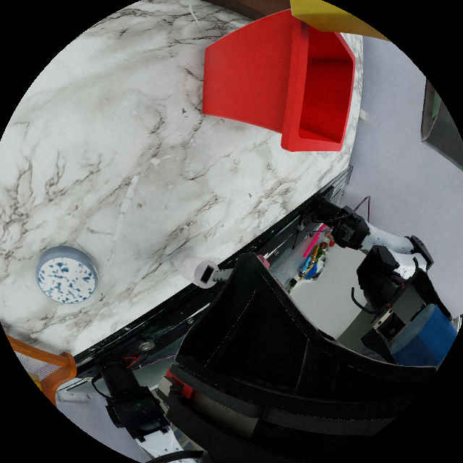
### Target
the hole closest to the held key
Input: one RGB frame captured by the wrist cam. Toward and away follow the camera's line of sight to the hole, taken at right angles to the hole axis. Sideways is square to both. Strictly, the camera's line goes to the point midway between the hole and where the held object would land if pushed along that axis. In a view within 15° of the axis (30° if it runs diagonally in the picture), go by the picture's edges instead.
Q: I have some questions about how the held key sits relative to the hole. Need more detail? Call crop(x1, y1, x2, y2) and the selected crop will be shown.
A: crop(170, 210, 270, 310)
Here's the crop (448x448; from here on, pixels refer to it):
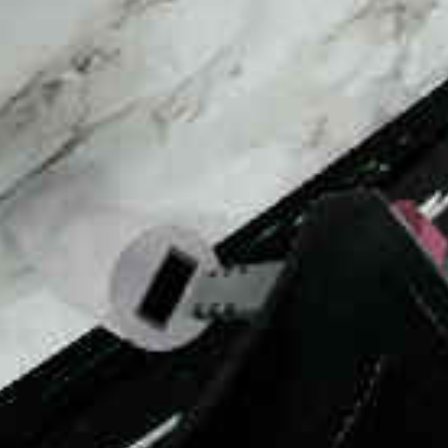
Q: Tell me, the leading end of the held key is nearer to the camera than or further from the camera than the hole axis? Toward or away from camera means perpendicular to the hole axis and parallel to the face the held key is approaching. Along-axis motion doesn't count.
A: nearer
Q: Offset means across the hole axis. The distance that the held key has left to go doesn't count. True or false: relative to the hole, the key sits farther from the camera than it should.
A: False
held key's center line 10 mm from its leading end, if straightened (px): [220, 307]
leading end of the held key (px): [191, 296]
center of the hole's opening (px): [167, 288]
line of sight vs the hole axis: 32 degrees
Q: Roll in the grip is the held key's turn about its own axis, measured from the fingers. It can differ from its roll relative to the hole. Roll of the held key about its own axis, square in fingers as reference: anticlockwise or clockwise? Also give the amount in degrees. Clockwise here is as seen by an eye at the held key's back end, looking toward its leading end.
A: 1 degree clockwise
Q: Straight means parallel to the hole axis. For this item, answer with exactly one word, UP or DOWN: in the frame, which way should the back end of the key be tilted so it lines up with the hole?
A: DOWN
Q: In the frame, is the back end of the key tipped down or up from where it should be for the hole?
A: up
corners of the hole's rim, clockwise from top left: [170, 251], [195, 266], [164, 325], [138, 311]
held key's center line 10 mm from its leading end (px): [229, 293]
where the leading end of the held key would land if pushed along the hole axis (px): [156, 282]
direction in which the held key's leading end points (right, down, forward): [-0.75, 0.23, 0.62]
